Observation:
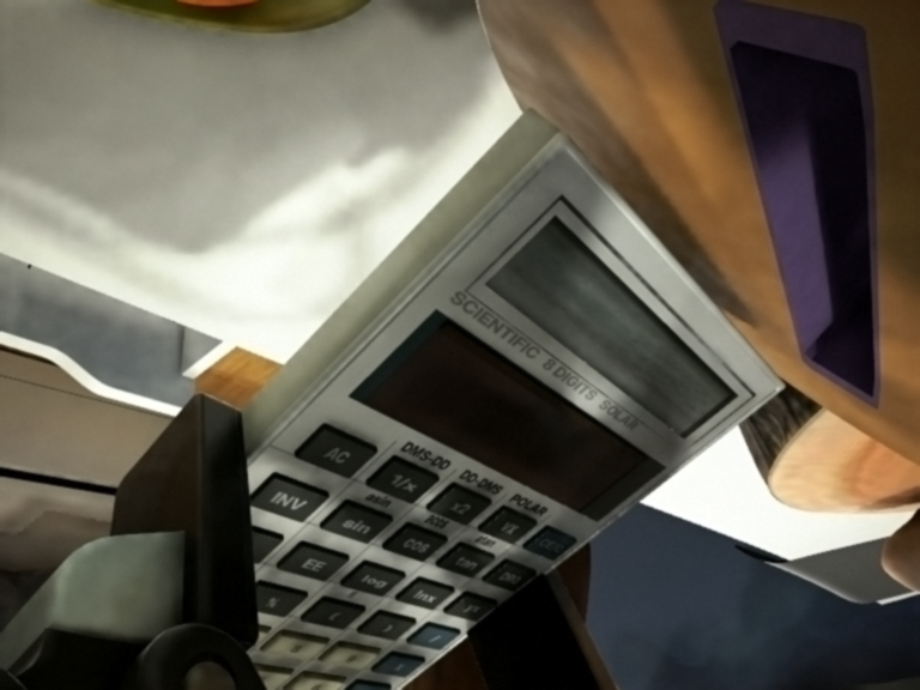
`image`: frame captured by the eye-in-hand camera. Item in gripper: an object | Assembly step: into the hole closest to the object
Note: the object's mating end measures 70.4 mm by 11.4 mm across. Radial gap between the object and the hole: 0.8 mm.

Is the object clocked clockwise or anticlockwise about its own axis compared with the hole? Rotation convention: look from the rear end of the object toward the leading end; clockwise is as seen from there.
Anticlockwise
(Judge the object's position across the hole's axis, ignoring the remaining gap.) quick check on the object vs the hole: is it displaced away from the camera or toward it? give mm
away from the camera, 11.7 mm
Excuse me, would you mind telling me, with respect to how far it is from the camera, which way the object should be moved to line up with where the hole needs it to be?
Nearer the camera
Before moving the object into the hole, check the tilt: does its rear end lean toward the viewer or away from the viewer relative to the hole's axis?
Away
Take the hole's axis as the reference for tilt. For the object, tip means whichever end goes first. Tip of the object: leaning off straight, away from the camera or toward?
Toward
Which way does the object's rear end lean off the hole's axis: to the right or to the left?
Left
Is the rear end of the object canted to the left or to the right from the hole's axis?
Left
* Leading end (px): [682, 269]
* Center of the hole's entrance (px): [822, 268]
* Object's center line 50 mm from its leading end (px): [447, 477]
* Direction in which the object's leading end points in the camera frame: [0.70, -0.67, -0.27]
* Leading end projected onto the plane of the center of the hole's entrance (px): [717, 230]
